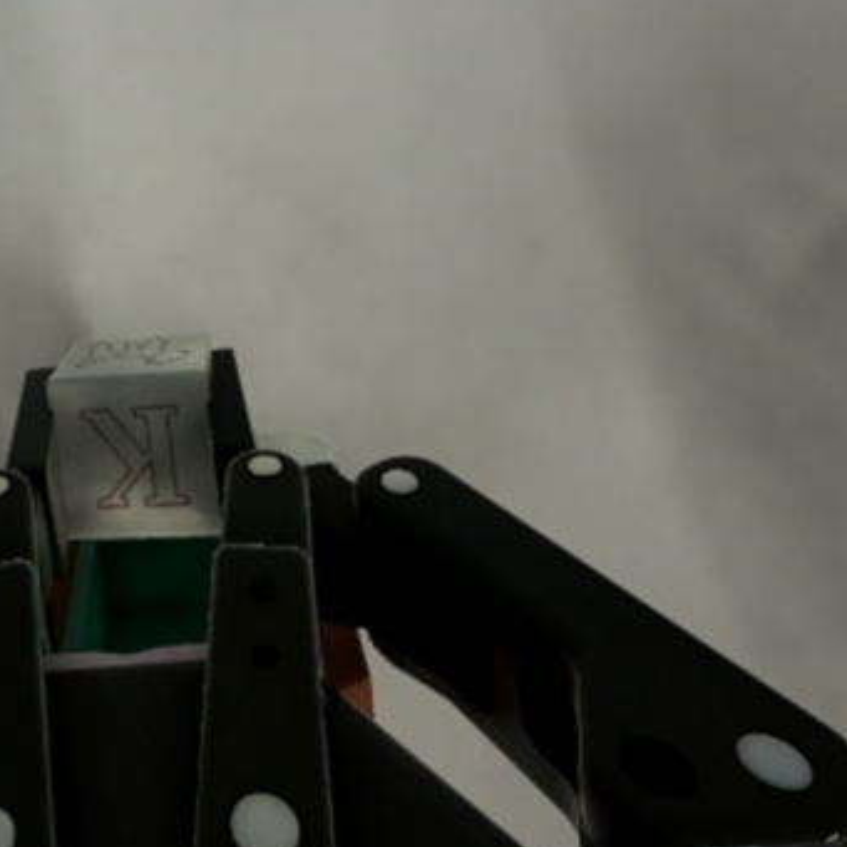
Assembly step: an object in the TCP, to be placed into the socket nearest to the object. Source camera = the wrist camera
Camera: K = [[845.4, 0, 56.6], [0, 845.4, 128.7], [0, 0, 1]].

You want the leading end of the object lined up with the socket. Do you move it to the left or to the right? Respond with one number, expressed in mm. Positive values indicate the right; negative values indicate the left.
+0.6
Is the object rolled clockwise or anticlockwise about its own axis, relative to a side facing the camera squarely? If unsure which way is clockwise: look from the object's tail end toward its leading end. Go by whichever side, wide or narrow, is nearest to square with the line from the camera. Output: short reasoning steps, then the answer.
Across its leading end, its midline runs from [79, 506] to [228, 500]
Square to the camera, that would run from [77, 511] to [228, 495]
So it's rolled about 9° clockwise
Answer: Clockwise
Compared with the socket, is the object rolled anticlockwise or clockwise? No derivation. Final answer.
Clockwise
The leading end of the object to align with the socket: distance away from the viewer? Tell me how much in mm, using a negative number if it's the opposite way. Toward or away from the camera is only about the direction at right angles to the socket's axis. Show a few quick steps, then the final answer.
Leading end at [152, 503], socket at [167, 592]
Gap along the axis ≈ 12.0 mm
Pushed straight in, it lands at [159, 556]
Its miss has a component of 36.9 px away from the viewer
Scale that way ≈ 3.58 px/mm
Offset = 36.9 / 3.58 = 10.3 mm
Answer: -10.3
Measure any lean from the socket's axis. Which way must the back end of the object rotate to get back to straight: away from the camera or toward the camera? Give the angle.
Toward the camera, 12°
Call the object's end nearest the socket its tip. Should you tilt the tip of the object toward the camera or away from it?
away
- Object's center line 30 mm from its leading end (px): [133, 354]
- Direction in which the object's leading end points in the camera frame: [0.13, 0.99, -0.02]
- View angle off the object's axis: 67 deg
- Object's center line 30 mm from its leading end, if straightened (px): [133, 365]
